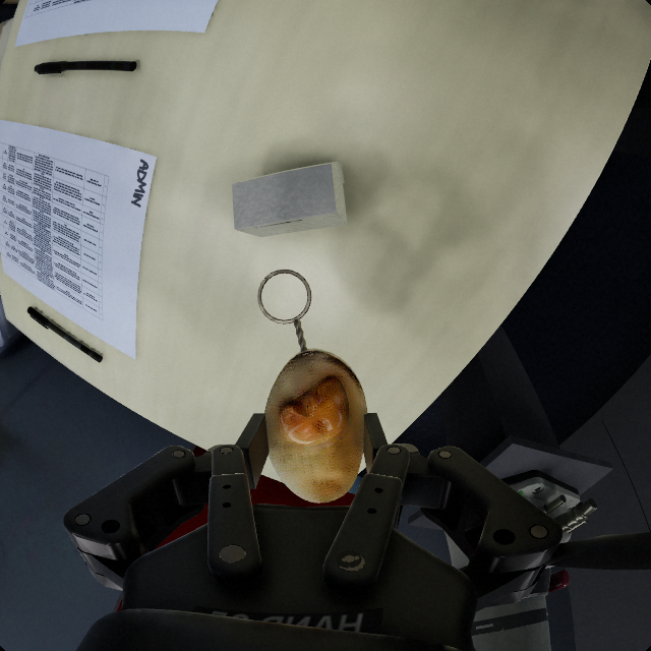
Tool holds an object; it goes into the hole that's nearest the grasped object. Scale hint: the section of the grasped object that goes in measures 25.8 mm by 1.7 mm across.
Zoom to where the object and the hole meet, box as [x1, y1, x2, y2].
[100, 210, 420, 530]
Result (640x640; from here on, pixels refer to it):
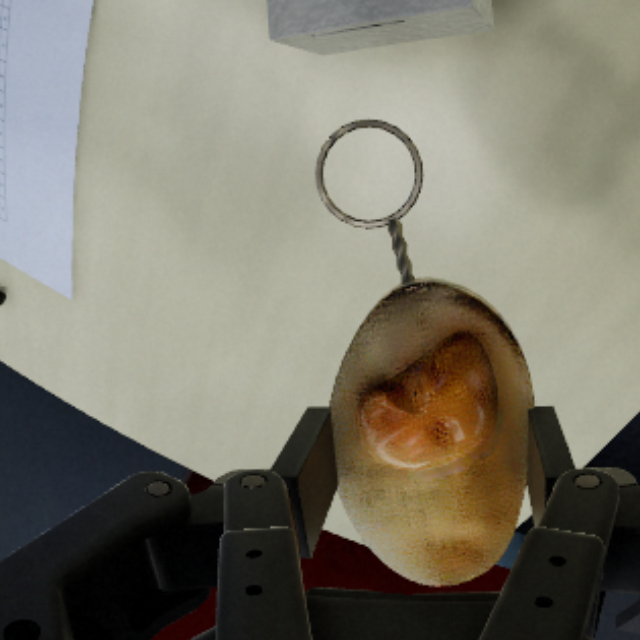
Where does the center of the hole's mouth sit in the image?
(356, 28)
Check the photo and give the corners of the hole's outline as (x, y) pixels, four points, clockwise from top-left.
(308, 36), (404, 19), (406, 21), (312, 37)
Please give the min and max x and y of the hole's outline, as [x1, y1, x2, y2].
[308, 19, 406, 37]
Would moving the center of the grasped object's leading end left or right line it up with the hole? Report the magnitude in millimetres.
0 mm
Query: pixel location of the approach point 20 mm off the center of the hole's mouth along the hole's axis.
(363, 103)
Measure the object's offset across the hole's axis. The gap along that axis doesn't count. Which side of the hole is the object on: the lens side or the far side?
the lens side
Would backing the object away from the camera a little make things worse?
No
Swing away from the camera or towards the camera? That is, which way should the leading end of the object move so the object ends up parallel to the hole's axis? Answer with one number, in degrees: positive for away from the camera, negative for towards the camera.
+1
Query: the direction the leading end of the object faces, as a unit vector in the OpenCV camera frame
[-0.08, -0.99, -0.13]
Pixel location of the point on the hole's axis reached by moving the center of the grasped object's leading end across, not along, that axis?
(365, 123)
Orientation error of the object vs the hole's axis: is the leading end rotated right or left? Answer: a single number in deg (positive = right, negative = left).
+1
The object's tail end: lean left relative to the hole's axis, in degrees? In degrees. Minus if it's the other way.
+1
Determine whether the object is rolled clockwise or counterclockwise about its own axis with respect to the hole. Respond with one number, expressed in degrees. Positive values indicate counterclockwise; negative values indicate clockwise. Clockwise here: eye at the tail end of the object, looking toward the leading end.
-11
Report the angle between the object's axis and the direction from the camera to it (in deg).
87°
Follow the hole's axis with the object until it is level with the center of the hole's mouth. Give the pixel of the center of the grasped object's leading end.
(354, 15)
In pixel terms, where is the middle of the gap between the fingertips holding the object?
(431, 437)
